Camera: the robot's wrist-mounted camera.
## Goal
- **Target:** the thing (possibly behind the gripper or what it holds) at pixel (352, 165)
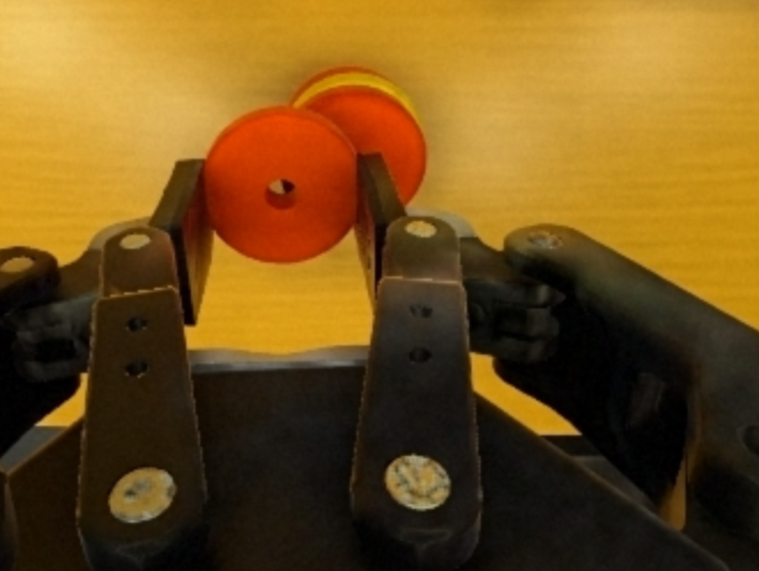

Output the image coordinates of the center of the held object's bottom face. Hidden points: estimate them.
[281, 179]

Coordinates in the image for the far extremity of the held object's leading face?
[292, 247]

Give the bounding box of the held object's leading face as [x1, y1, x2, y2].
[203, 104, 359, 247]

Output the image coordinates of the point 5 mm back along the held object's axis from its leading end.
[281, 187]

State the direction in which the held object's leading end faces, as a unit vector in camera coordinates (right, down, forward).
[0.00, -0.42, 0.91]

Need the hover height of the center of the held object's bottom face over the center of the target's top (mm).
7.8 mm

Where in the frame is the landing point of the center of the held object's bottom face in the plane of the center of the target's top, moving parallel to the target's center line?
[281, 166]

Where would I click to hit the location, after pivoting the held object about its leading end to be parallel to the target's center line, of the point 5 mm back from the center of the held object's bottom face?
[281, 188]

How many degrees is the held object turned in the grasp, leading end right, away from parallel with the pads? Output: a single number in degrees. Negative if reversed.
0

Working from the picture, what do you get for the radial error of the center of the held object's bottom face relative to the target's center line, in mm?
18.0 mm
